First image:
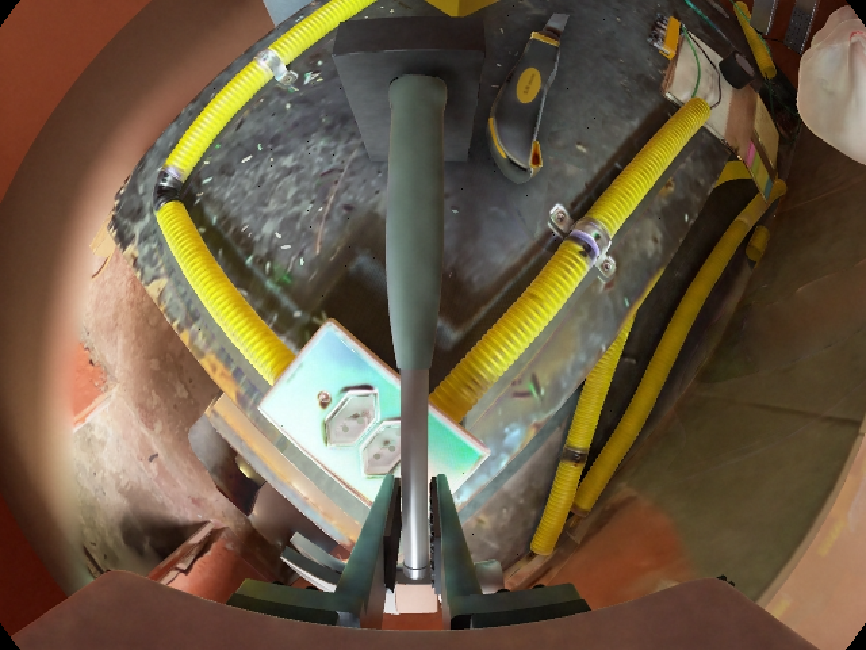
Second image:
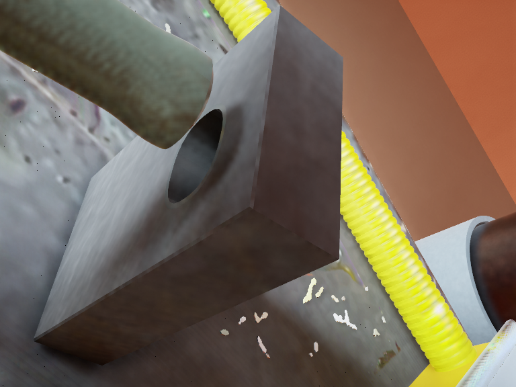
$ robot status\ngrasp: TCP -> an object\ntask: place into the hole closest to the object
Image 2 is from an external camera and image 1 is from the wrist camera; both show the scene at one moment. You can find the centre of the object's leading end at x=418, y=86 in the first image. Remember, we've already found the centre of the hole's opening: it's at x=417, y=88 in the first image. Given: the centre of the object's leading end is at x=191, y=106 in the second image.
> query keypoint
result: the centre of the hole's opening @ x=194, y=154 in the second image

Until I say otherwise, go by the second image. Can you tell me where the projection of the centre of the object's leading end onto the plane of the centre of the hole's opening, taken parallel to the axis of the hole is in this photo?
x=229, y=131
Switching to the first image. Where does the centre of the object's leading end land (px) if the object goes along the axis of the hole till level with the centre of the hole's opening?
x=419, y=68
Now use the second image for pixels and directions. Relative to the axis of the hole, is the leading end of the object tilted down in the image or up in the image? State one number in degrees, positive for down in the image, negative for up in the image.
0
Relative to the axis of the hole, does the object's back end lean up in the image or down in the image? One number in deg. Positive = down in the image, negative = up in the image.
0
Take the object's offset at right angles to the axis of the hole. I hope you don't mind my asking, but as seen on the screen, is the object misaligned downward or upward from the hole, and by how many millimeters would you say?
Upward, 9.8 mm
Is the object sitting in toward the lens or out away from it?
in
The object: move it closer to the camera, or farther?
Farther
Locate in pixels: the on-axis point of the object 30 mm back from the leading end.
x=76, y=33
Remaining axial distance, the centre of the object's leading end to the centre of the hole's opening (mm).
11.7 mm
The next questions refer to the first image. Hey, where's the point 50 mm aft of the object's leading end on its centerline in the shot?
x=415, y=181
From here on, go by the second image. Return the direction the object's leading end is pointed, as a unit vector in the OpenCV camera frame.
[0.76, 0.45, 0.47]
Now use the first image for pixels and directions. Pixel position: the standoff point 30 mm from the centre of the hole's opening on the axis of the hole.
x=415, y=135
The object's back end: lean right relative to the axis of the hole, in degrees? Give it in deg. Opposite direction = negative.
0
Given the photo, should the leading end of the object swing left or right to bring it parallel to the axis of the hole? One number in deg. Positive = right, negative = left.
0
